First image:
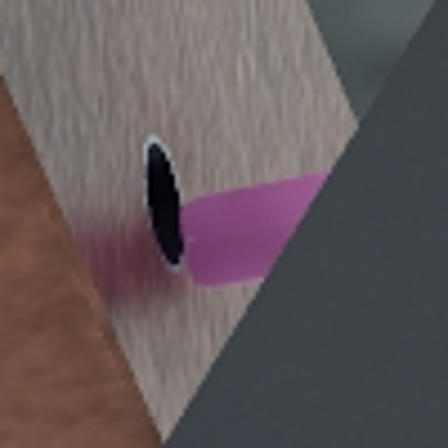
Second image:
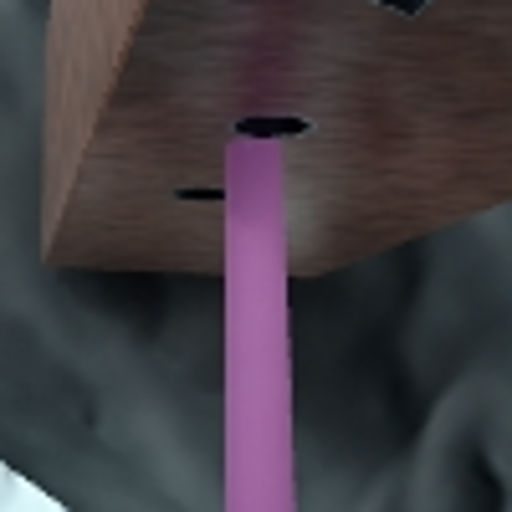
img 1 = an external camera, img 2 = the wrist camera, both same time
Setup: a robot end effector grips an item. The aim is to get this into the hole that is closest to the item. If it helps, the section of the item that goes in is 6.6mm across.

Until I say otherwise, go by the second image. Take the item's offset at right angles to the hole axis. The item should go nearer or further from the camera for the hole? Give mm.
Nearer, 2 mm.
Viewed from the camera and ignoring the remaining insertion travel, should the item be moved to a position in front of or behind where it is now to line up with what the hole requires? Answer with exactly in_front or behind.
in_front
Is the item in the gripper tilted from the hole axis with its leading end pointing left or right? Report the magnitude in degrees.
3.0° left
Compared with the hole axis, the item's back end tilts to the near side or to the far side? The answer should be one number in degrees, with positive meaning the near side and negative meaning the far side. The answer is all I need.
-4.2
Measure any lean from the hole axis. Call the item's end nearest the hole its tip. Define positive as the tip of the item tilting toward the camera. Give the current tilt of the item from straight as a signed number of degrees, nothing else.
4.2
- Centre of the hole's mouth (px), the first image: [164, 204]
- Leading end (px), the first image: [190, 245]
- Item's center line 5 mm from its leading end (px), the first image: [275, 230]
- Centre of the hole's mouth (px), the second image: [271, 127]
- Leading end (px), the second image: [253, 142]
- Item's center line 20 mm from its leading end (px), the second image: [256, 353]
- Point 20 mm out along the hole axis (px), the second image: [264, 343]
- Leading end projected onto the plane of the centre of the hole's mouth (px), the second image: [253, 133]
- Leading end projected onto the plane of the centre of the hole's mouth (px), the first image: [176, 248]
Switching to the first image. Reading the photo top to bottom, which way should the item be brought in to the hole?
Toward the top
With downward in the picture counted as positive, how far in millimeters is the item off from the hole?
+3 mm
